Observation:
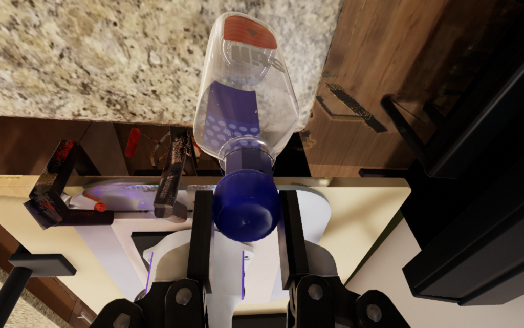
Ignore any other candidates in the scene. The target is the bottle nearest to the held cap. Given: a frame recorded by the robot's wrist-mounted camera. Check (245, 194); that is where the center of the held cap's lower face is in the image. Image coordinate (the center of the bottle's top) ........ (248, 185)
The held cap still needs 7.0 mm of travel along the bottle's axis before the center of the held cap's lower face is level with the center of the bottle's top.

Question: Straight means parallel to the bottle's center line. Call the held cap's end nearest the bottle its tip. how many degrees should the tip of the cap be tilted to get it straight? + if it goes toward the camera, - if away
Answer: +14°

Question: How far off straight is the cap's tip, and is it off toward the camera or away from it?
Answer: 14°, away from the camera

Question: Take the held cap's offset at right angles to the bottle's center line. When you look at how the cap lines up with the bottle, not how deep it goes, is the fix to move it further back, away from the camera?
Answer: Yes

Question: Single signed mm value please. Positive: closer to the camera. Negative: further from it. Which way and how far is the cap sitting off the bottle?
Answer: 2

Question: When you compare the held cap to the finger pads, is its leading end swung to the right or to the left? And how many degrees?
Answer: 0°

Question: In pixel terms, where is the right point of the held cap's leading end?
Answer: (276, 192)

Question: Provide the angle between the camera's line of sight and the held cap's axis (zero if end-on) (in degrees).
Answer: 37°

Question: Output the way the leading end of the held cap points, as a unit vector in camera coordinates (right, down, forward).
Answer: [-0.09, -0.51, 0.86]

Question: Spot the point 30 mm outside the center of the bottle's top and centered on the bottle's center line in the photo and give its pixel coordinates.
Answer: (251, 236)

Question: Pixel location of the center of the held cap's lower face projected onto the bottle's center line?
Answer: (249, 196)

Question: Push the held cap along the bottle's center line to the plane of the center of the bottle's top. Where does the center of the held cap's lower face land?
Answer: (245, 183)
